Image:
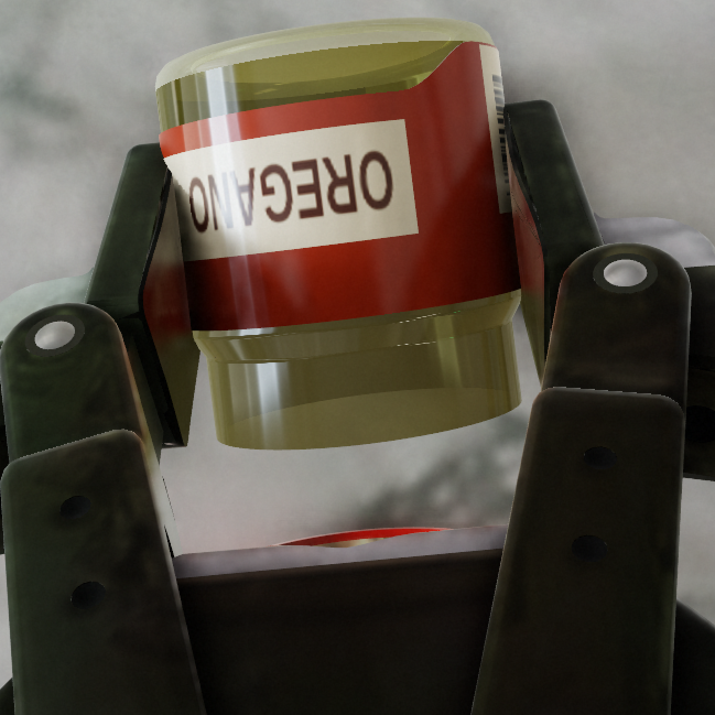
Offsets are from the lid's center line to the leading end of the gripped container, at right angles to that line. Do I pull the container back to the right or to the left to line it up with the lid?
left
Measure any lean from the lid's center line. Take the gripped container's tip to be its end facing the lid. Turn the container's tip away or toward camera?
toward
